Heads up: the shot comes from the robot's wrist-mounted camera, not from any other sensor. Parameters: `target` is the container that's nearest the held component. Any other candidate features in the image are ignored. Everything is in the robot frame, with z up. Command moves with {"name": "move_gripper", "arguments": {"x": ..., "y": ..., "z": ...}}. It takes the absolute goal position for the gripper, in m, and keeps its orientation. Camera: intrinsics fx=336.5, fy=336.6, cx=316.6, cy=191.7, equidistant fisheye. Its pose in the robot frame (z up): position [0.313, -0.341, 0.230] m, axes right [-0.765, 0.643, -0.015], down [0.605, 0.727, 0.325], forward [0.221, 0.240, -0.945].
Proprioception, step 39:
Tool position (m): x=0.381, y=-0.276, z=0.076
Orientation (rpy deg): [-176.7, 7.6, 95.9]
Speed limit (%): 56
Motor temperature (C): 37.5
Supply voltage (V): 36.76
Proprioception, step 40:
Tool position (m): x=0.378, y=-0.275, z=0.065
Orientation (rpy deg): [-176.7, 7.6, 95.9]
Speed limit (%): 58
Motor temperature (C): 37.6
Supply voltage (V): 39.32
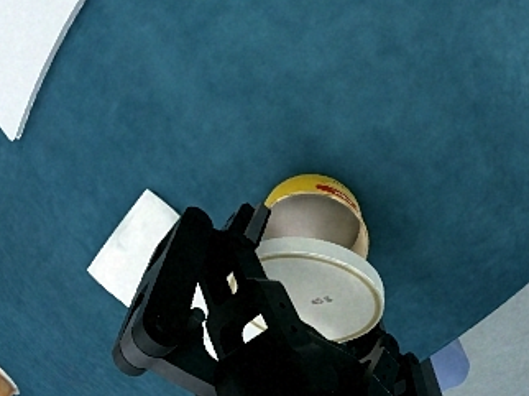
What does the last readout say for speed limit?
58%
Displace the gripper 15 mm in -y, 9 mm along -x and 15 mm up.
{"name": "move_gripper", "arguments": {"x": 0.369, "y": -0.290, "z": 0.080}}
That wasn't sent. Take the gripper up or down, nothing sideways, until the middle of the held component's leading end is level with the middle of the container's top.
{"name": "move_gripper", "arguments": {"x": 0.378, "y": -0.275, "z": 0.020}}
